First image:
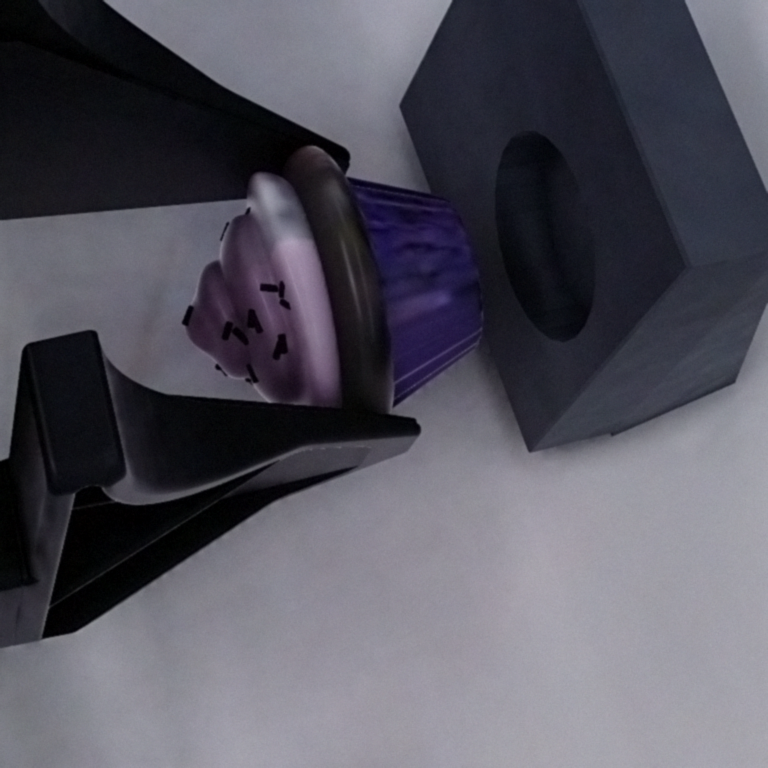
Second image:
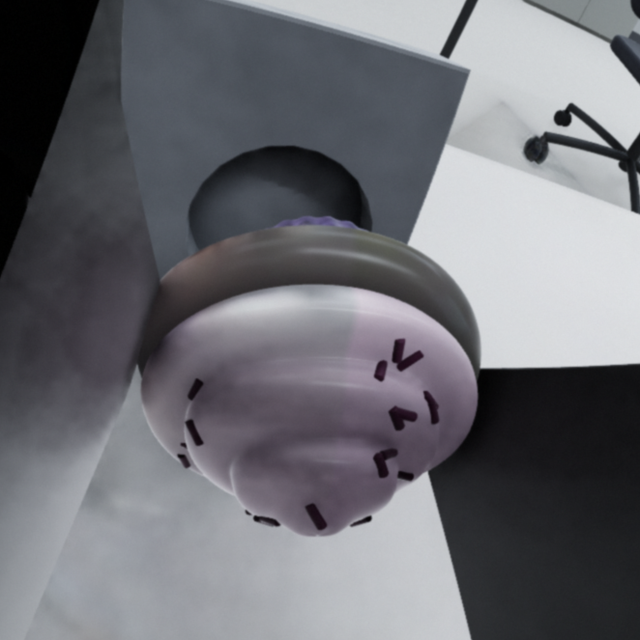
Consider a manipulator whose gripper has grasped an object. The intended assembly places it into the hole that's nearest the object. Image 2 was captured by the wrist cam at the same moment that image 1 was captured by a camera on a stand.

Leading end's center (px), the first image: [461, 272]
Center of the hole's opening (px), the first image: [543, 236]
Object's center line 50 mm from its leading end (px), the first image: [201, 327]
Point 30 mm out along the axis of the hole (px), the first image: [400, 266]
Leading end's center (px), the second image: [312, 277]
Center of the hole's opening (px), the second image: [279, 235]
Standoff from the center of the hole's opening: 19.6 mm
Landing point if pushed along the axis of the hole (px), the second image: [301, 232]
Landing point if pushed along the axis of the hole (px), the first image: [554, 252]
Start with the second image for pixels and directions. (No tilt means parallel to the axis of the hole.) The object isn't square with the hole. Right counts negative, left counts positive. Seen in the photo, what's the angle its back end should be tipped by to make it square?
-7.2°
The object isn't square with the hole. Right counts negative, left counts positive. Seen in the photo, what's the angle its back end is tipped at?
7.2°
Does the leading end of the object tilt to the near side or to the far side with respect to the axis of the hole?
Near side
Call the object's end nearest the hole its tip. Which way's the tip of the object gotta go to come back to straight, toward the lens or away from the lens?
Away
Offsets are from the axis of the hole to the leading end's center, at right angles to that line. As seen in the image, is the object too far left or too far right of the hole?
Too far right
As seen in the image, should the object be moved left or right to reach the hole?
Left
